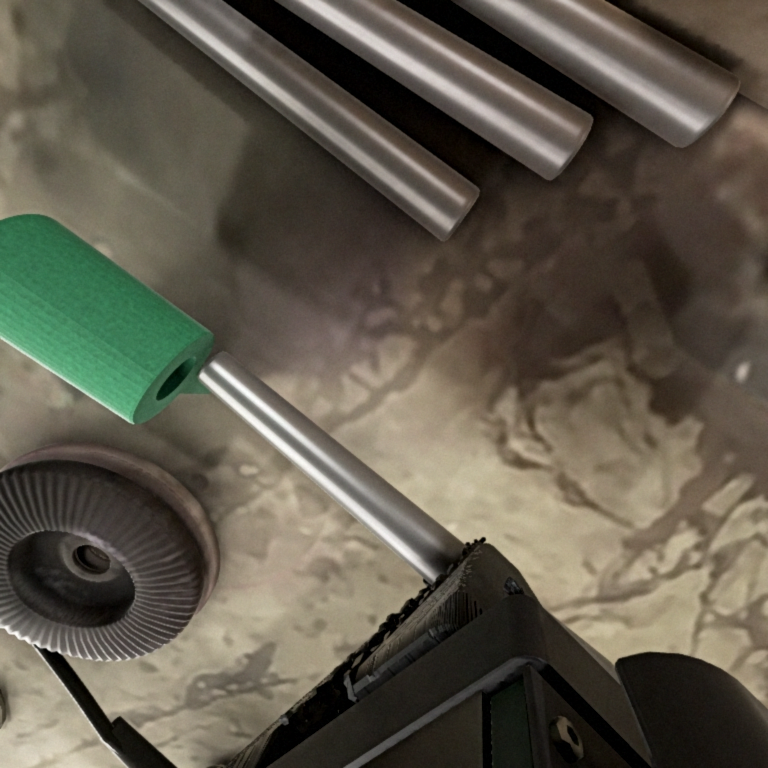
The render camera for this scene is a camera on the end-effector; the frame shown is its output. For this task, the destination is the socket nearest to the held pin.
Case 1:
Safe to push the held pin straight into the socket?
Not yet. Swing the held pin's tail end 5° toward the top of the picture, pivoting on its leading end. Move the held pin 7.9 mm toward the bottom of the picture and 3.4 mm toward the viewer. Then guide it straight in.
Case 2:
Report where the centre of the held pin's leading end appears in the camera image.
(210, 364)
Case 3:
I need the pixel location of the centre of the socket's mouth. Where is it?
(176, 378)
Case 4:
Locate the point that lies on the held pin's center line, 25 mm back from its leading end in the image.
(281, 424)
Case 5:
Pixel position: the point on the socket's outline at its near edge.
(169, 375)
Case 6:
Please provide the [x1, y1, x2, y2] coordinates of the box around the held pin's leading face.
[195, 349, 224, 378]
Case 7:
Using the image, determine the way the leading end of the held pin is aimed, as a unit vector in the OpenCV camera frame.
[-0.74, -0.66, -0.11]
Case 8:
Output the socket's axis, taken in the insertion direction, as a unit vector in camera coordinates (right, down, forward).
[-0.78, -0.60, -0.16]
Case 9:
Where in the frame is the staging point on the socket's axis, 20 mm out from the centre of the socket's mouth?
(242, 424)
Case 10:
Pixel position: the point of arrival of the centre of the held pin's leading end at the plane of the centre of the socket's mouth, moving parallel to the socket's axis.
(199, 356)
